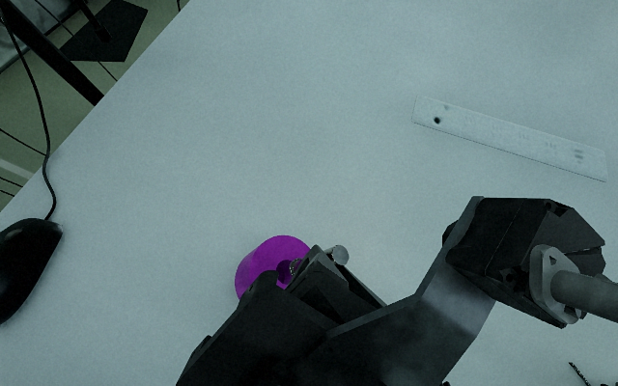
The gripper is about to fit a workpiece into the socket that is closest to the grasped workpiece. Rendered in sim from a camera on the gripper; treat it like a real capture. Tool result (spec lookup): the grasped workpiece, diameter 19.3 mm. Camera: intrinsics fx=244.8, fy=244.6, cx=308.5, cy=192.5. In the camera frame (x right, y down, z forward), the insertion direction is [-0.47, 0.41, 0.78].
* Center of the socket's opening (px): x=287, y=271
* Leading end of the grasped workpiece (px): x=298, y=269
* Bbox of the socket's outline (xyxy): [275, 259, 297, 284]
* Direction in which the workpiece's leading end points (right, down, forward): [-0.47, 0.40, 0.79]
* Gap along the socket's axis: 20.3 mm
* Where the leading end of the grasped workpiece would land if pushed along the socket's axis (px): x=289, y=273
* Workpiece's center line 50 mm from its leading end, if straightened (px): x=329, y=258
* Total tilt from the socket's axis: 1°
